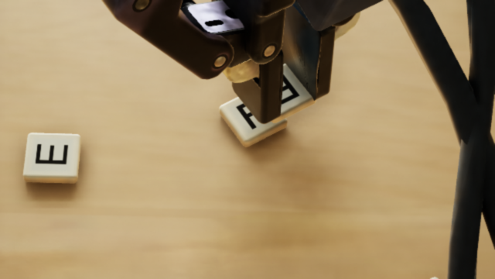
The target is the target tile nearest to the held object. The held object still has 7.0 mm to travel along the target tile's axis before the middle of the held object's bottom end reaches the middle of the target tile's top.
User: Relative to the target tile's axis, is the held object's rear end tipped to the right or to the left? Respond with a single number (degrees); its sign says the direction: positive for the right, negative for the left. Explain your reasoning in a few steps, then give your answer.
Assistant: Lower end at [281, 95]
10 mm back along its center line: [283, 79]
If it were straight, that would be at [283, 79]
The difference has a component of 0.1 px to the left
At about 2.85 px/mm, that's 0.1 / 2.85 = 0.0 mm
Its rear end leans asin(0.0 / 10) = 0° that way
Answer: 0
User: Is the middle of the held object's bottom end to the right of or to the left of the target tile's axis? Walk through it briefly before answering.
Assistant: Lower end at [281, 95], target tile at [253, 113]
Gap along the axis ≈ 7.0 mm
Pushed straight on, it lands at [279, 106]
Its miss has a component of 25.4 px to the right
Scale that way ≈ 2.76 px/mm
Offset = 25.4 / 2.76 = 9.2 mm
Answer: Right
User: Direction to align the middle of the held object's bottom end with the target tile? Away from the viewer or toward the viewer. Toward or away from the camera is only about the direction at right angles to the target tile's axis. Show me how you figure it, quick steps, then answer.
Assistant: Lower end at [281, 95], target tile at [253, 113]
Gap along the axis ≈ 7.0 mm
Pushed straight on, it lands at [279, 106]
Its miss has a component of 9.5 px away from the viewer
Scale that way ≈ 2.3 px/mm
Offset = 9.5 / 2.3 = 4.1 mm
Answer: Toward
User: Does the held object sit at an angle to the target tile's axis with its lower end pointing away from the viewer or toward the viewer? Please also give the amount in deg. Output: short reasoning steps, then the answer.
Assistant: Lower end at [281, 95]
10 mm back along its center line: [283, 79]
If it were straight, that would be at [283, 79]
The difference has a component of 0.1 px away from the viewer
At about 2.33 px/mm, that's 0.1 / 2.33 = 0.0 mm
Its rear end leans asin(0.0 / 10) = 0° that way
Answer: 0°
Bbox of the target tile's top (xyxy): [217, 83, 289, 143]
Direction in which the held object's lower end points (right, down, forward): [-0.04, 0.54, 0.84]
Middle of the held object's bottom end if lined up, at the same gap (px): [254, 102]
